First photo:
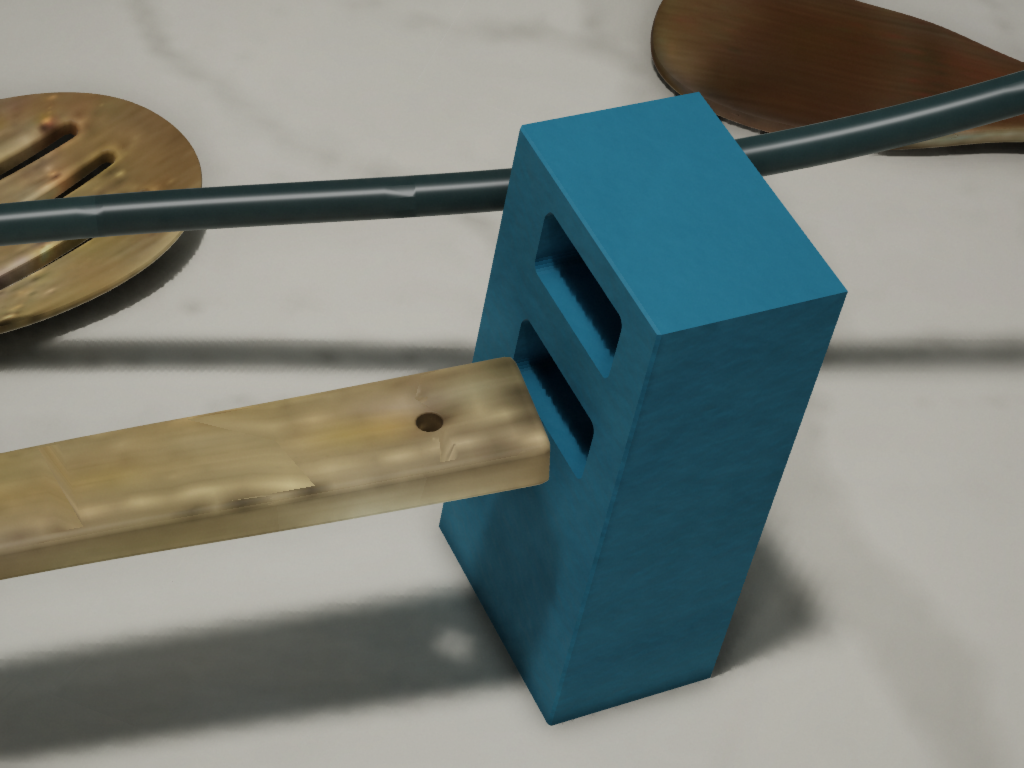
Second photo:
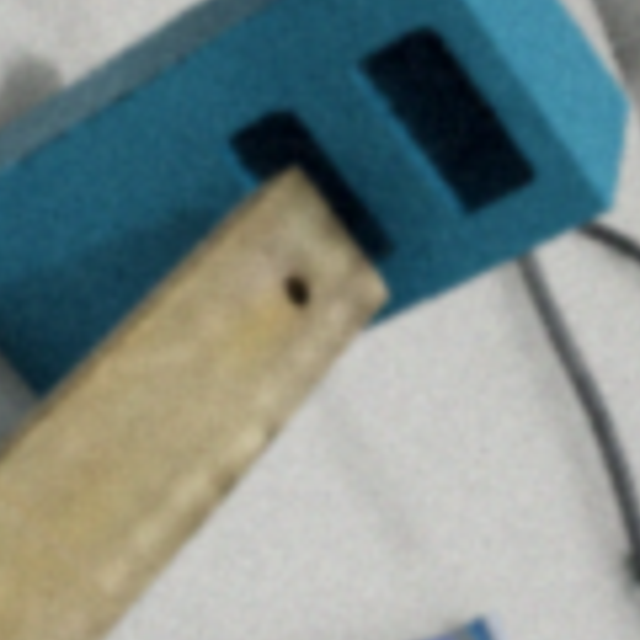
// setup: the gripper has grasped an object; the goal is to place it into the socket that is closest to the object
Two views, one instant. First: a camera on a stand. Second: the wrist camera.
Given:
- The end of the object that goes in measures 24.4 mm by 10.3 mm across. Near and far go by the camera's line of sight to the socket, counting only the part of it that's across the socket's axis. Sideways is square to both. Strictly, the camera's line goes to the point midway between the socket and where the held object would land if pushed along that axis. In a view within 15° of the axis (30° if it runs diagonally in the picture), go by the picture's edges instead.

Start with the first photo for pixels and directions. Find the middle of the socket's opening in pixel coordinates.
(551, 397)
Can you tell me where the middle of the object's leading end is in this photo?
(533, 417)
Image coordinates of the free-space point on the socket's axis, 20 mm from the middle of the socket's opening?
(449, 422)
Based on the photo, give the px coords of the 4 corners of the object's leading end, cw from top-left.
(514, 351), (554, 445), (553, 484), (513, 390)
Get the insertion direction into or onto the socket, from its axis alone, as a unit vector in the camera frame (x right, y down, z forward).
[0.89, -0.21, 0.40]
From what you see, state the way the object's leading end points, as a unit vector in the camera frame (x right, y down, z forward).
[0.96, -0.19, 0.21]
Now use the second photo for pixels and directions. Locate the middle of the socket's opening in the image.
(305, 198)
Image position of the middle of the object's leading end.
(324, 239)
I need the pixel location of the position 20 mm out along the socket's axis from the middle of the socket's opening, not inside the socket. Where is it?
(270, 268)
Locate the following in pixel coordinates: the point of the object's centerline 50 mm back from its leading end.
(156, 416)
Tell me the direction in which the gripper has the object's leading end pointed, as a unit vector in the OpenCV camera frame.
[0.46, -0.36, 0.81]
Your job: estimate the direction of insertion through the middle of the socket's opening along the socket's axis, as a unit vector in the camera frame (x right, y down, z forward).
[0.28, -0.42, 0.86]
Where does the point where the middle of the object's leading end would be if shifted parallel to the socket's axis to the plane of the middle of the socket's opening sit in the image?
(334, 218)
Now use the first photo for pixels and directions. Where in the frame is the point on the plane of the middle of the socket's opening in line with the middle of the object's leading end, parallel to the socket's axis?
(565, 409)
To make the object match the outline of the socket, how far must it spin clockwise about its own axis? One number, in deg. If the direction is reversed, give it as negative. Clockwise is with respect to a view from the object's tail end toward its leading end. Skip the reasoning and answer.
+5
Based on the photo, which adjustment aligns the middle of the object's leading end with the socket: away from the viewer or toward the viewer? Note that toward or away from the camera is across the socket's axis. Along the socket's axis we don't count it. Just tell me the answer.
Away
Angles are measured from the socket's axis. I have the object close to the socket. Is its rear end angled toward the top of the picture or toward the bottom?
Top
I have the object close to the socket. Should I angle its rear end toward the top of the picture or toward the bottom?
Bottom
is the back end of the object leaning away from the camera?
yes
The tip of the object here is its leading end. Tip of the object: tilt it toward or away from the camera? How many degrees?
Away, 11°
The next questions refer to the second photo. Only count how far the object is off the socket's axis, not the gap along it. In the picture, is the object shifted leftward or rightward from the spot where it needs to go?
It's shifted rightward.
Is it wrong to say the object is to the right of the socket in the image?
No
